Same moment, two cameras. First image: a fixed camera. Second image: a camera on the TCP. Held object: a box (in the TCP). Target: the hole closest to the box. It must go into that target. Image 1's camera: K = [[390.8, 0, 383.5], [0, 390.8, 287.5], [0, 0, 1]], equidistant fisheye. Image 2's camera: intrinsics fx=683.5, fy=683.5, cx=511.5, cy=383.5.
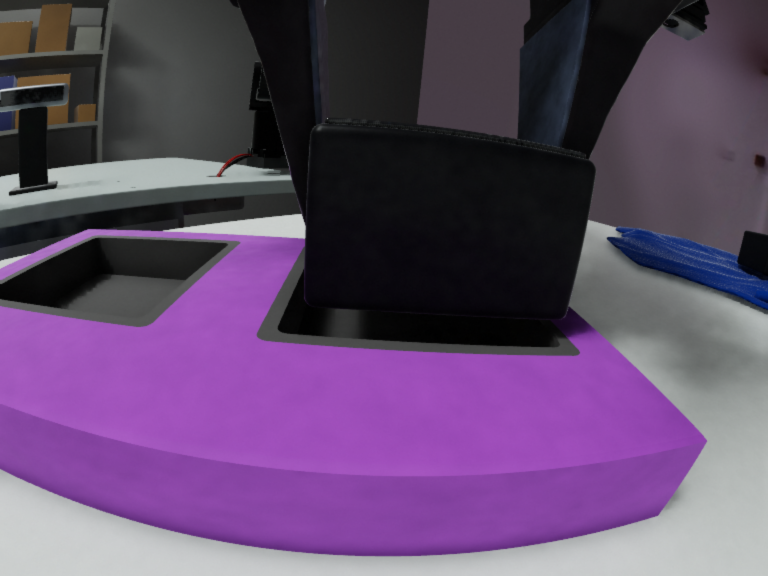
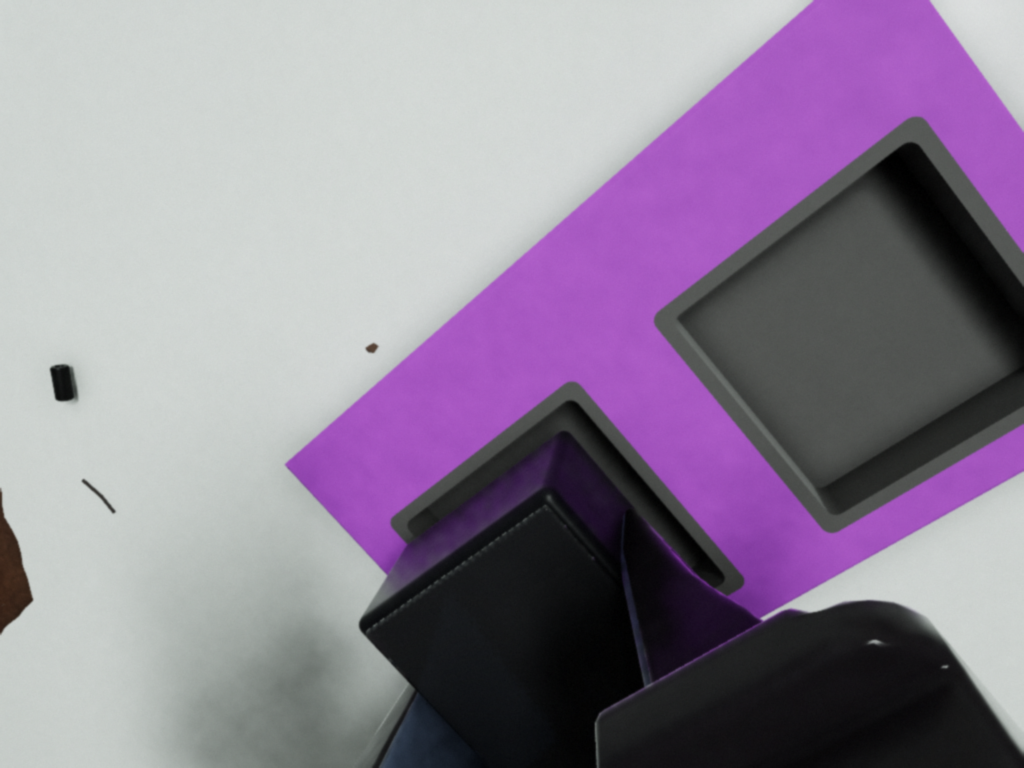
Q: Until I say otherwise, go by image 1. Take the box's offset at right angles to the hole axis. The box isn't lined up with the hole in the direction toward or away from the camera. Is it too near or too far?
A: Too far
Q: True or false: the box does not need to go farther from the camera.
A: True
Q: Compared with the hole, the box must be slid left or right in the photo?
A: Left
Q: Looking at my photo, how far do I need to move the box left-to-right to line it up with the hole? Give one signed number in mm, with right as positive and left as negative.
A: -2.4 mm
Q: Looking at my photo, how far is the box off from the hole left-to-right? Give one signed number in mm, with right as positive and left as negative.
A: +2.4 mm
